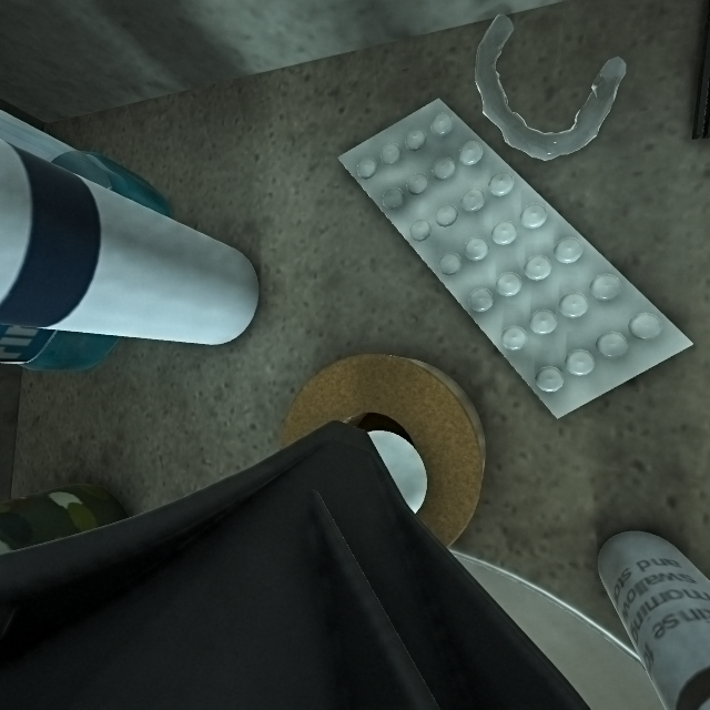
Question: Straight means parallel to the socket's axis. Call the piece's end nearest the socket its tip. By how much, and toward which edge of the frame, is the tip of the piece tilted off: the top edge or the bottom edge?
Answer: 4° toward the top edge
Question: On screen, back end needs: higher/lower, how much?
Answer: Higher, 4°
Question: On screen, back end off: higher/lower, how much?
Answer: Lower, 4°
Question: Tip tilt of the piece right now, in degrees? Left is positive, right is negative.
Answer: -10°
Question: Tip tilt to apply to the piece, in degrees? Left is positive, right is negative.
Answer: +10°
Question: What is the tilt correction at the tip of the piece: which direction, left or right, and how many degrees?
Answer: Left, 10°
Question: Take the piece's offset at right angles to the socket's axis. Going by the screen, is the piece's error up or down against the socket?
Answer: The error is down on the screen.
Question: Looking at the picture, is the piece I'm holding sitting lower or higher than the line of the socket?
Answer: lower
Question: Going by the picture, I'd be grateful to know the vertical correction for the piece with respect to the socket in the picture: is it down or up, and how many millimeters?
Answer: Up, 2.0 mm
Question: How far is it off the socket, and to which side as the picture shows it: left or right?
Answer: 8.7 mm to the right
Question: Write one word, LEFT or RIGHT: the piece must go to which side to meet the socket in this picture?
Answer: LEFT
